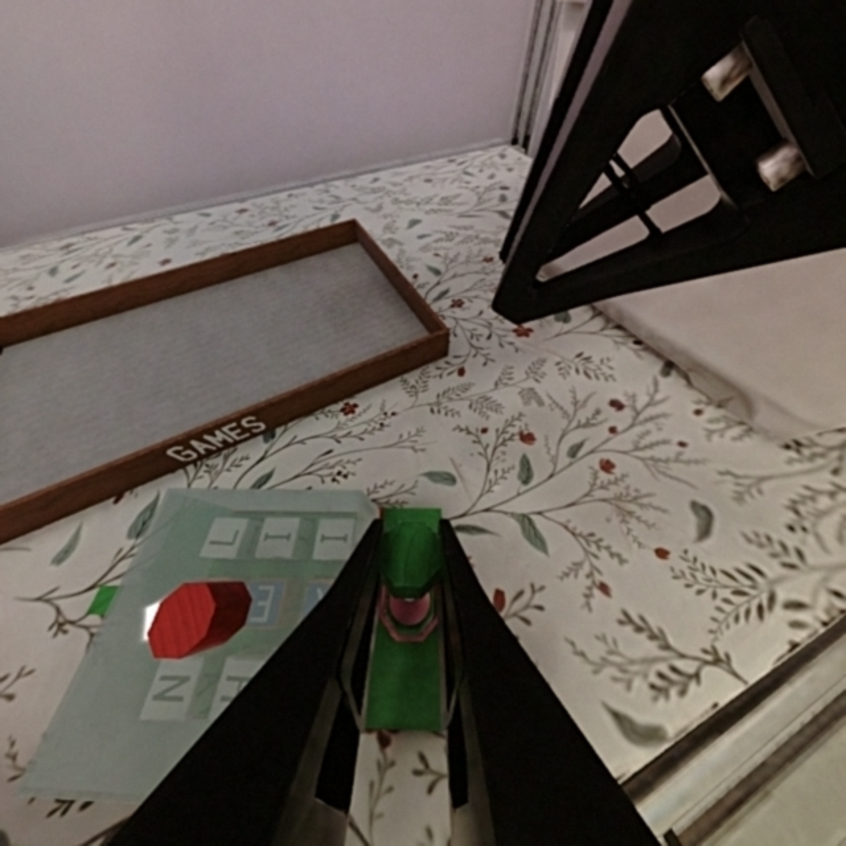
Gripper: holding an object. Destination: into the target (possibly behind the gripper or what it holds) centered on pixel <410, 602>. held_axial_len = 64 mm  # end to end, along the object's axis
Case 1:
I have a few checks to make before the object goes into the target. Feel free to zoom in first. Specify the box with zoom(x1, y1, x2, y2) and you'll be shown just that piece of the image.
zoom(260, 470, 580, 790)
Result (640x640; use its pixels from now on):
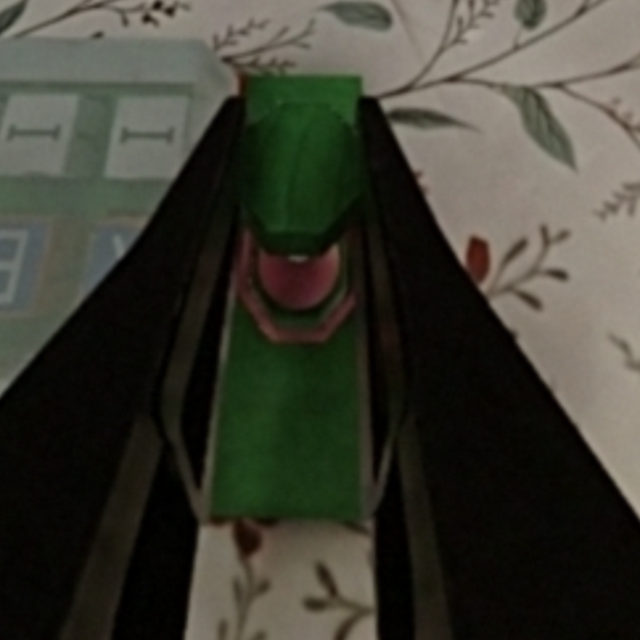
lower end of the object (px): [299, 275]
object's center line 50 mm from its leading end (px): [299, 193]
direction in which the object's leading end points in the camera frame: [-0.03, 0.76, 0.64]
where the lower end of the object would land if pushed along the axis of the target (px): [301, 272]
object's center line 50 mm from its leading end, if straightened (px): [275, 313]
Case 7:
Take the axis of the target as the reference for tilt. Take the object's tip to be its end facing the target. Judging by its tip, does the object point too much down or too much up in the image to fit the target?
down
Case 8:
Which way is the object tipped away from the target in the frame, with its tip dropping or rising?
dropping
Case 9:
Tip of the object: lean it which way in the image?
Right
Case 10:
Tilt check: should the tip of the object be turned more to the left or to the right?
right
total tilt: 21°
